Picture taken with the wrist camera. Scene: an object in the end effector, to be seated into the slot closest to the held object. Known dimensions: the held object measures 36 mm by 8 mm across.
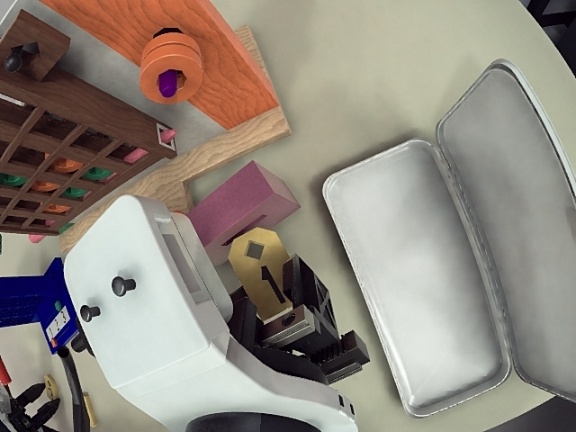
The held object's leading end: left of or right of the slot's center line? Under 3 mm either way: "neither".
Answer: neither

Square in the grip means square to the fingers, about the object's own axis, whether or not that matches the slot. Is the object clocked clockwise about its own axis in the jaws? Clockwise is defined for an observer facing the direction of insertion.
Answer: Yes

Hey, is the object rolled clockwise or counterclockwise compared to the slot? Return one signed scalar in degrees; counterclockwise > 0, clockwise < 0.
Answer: -20

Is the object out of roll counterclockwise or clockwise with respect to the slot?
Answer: Clockwise

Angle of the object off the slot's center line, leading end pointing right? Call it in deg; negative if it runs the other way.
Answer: 3

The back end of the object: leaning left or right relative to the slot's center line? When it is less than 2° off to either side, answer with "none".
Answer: Left

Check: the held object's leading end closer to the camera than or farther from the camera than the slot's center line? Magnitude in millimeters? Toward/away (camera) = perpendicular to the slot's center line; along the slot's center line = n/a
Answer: Can't tell exactly from this view: somewhere between 5.0 mm closer and 6.0 mm farther. A closer look or another angle would help.
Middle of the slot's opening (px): [243, 230]
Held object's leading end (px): [246, 234]
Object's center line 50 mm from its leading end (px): [281, 299]
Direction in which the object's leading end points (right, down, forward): [-0.49, -0.84, 0.25]
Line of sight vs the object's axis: 75°
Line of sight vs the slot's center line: 74°
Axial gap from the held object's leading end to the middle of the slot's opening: 2.9 mm
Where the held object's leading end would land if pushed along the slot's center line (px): [244, 230]
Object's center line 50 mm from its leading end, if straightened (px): [285, 297]
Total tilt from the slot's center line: 3°
